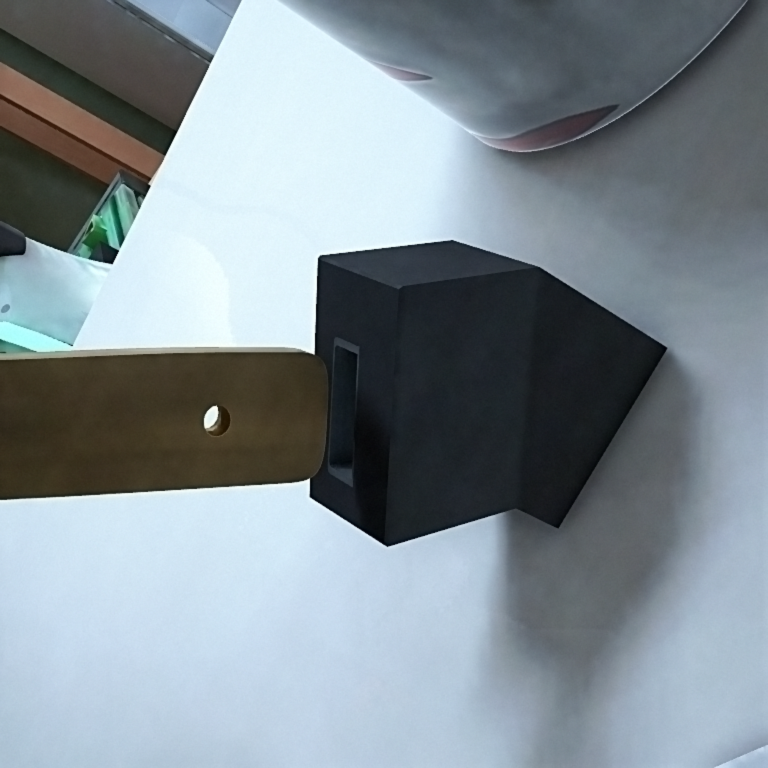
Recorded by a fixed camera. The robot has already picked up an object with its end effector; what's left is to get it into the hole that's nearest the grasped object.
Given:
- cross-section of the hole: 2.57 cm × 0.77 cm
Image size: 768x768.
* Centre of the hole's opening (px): [342, 411]
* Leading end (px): [319, 413]
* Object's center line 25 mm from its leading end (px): [194, 418]
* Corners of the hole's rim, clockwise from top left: [334, 343], [357, 354], [351, 479], [329, 465]
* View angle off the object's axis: 65 degrees
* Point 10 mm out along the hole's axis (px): [299, 420]
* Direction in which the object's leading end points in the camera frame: [0.88, -0.02, 0.48]
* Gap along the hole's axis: 6.0 mm
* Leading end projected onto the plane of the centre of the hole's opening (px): [345, 408]
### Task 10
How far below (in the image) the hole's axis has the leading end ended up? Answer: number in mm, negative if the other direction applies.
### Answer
-0.5
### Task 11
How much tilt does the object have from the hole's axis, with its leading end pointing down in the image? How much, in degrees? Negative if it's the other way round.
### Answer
9
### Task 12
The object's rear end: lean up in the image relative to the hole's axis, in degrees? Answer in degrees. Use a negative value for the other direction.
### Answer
9
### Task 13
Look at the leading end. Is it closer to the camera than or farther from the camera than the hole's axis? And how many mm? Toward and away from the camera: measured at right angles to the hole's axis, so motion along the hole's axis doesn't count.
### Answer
1.0 mm closer
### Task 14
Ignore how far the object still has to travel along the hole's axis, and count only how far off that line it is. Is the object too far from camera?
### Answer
No
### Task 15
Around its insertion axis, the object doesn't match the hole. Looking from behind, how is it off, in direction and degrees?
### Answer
Counter-clockwise by 7°
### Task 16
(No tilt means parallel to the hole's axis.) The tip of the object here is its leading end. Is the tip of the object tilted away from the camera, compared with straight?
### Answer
No
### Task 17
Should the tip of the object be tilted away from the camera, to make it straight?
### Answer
Yes
